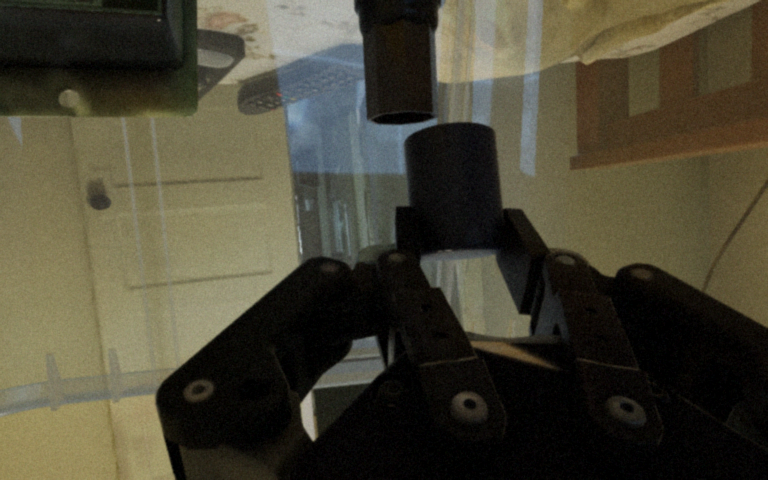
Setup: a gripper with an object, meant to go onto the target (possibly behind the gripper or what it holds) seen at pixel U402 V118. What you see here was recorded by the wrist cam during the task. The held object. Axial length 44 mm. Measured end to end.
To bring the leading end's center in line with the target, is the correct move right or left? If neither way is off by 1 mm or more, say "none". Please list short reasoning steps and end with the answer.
Leading end at (449, 140), target at (402, 118)
Gap along the axis ≈ 11.5 mm
Pushed straight on, it lands at (447, 109)
Its miss has a component of 45.0 px right
Scale that way ≈ 2.57 px/mm
Offset = 45.0 / 2.57 = 17.5 mm
So: left
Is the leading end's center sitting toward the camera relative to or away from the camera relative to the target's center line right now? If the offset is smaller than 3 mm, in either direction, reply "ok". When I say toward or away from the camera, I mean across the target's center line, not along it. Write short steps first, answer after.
Leading end at (449, 140), target at (402, 118)
Gap along the axis ≈ 11.5 mm
Pushed straight on, it lands at (447, 109)
Its miss has a component of 5.4 px toward the camera
Scale that way ≈ 0.5 px/mm
Offset = 5.4 / 0.5 = 10.8 mm
So: toward
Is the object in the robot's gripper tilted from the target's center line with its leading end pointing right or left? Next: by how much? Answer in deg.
2 deg left
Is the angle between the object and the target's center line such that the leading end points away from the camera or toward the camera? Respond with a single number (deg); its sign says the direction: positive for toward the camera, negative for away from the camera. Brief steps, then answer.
If it were straight, the object would be seen about 82° from end-on
It's seen about 70° from end-on
Its back end leans 82 - 70 = 12° toward the camera, so its leading end points away from the camera
So: -12
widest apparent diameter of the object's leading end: 92 px
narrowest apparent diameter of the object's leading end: 33 px
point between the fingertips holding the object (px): (455, 232)
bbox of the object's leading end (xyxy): [403, 121, 495, 156]
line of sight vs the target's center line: 79 deg
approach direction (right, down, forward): [-0.05, -1.00, -0.07]
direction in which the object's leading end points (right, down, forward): [-0.06, -0.99, 0.16]
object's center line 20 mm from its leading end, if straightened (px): (451, 193)
